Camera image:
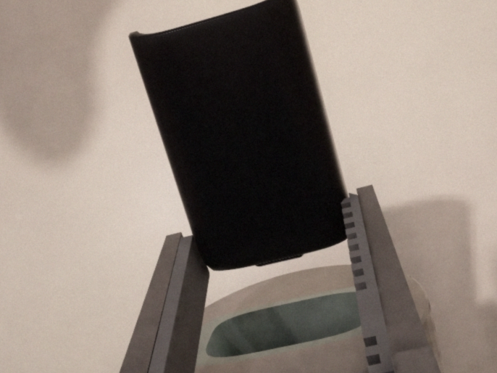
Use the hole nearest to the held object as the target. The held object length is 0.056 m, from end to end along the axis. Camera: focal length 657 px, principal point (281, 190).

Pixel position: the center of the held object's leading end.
(282, 252)
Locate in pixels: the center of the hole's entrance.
(288, 323)
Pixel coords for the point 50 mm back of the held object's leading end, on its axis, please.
(219, 38)
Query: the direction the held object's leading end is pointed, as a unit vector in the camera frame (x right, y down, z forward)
[0.27, 0.93, 0.24]
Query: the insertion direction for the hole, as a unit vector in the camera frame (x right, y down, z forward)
[0.26, 0.94, 0.23]
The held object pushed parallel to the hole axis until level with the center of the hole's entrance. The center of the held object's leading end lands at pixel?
(300, 314)
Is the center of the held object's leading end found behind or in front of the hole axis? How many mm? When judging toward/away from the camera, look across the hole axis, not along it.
Behind, 2.5 mm
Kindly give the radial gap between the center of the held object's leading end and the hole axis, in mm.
4.1 mm
